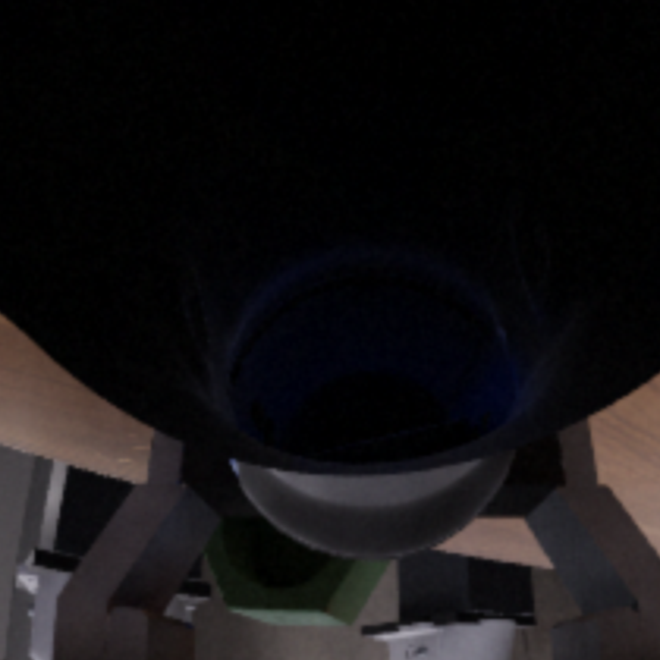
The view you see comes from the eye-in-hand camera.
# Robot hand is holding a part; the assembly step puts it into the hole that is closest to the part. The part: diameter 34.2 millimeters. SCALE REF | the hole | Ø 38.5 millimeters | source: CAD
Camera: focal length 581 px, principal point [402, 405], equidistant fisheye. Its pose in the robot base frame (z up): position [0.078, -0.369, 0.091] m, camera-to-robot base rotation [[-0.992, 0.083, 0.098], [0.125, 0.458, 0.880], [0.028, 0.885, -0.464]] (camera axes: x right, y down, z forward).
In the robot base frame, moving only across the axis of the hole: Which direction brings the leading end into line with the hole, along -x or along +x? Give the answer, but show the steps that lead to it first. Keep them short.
Move right ≈ -37.7 mm, along [-1.00, 0.00, 0.03]
Move toward the bottom of the picture ≈ -3.7 mm, along [0.03, 0.00, 1.00]
x: -37.7 × -1.0 + -3.7 × 0.03 = 37.6 mm
Answer: +x

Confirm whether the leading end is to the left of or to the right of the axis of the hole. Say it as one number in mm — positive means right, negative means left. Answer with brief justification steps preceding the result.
Leading end at [372, 472], hole at [279, 526]
Gap along the axis ≈ 52.5 mm
Pushed straight in, it lands at [403, 536]
Its miss has a component of 124.5 px right
Scale that way ≈ 3.3 px/mm
Offset = 124.5 / 3.3 = 37.7 mm
Answer: 37.7

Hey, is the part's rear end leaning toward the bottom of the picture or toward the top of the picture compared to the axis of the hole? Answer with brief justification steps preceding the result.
Leading end at [372, 472]
50 mm back along its center line: [371, 418]
If it were straight, that would be at [306, 334]
The difference has a component of 80.1 px toward the bottom of the picture
At about 6.91 px/mm, that's 80.1 / 6.91 = 11.6 mm
Its rear end leans asin(11.6 / 50) = 13° that way, so its leading end points toward the top of the picture
Answer: down

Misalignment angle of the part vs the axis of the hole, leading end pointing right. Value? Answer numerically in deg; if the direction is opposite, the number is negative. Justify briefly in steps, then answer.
Leading end at [372, 472]
50 mm back along its center line: [371, 418]
If it were straight, that would be at [306, 334]
The difference has a component of 66.8 px right
At about 7.79 px/mm, that's 66.8 / 7.79 = 8.6 mm
Its rear end leans asin(8.6 / 50) = 10° that way, so its leading end points left
Answer: -10

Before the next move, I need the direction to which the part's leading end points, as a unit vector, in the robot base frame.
[0.16, 0.96, -0.24]

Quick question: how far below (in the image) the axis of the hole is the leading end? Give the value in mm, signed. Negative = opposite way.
3.7

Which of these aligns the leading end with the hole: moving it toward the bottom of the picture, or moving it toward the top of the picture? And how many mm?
up, 3.7 mm

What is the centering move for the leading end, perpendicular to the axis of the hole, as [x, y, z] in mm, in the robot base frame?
[37.6, 0.0, -4.7]

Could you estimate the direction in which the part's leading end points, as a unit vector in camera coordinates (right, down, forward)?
[-0.05, 0.24, 0.97]
